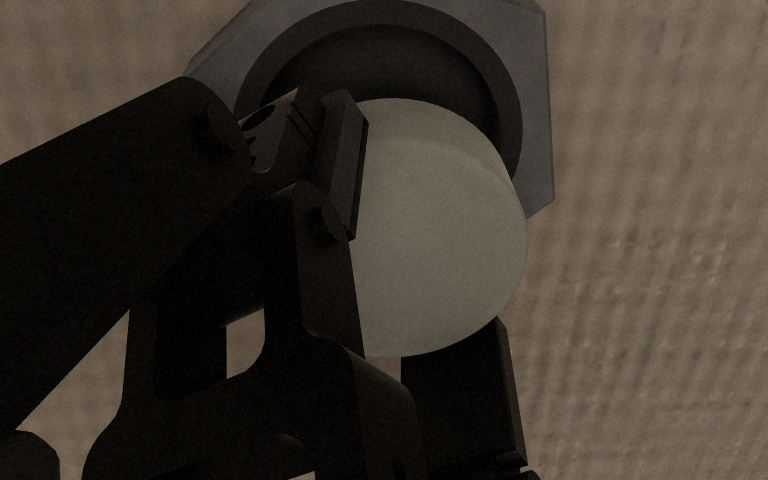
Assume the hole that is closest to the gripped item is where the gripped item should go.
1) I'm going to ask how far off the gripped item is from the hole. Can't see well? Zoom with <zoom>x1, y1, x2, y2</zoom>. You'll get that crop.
<zoom>80, 0, 530, 450</zoom>
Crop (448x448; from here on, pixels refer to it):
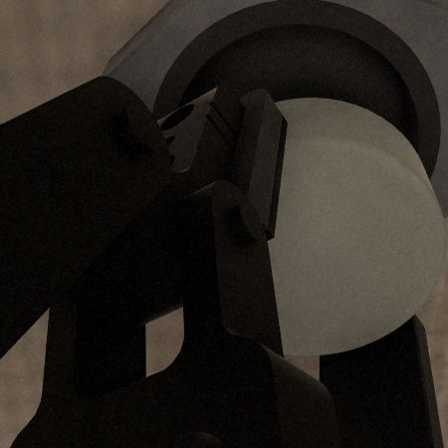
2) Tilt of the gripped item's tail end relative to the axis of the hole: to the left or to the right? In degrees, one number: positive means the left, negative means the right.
+1
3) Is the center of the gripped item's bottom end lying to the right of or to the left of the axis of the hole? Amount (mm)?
Right, 0.6 mm
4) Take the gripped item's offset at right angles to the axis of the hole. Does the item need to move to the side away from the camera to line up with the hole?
No
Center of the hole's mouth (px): (297, 147)
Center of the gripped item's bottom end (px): (308, 209)
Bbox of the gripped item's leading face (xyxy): [186, 96, 428, 301]
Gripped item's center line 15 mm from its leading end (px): (313, 251)
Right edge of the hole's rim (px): (419, 130)
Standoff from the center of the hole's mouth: 12.7 mm
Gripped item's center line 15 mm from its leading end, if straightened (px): (314, 249)
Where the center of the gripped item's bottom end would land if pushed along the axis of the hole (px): (304, 180)
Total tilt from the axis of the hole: 2°
